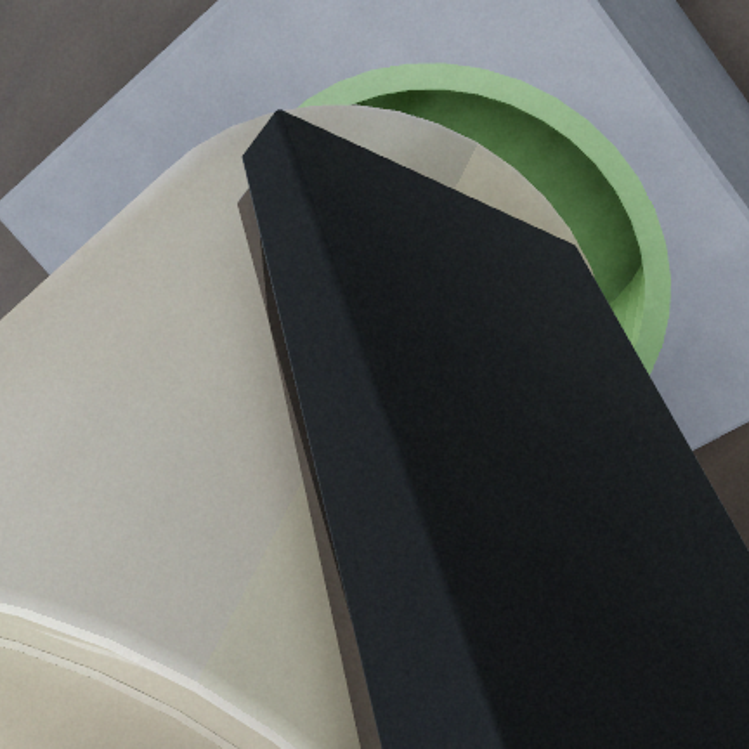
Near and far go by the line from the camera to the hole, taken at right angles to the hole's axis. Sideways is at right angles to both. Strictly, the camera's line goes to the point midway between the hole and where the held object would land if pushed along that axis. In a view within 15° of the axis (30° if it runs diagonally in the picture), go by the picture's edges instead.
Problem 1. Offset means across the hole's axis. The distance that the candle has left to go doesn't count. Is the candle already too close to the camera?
Yes
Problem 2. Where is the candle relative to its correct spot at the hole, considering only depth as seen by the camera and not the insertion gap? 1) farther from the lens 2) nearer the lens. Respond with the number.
2
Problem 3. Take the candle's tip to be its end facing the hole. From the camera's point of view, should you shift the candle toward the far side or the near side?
The far side
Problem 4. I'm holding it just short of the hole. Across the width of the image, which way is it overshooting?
To the left.
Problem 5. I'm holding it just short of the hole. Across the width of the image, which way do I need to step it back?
To the right.
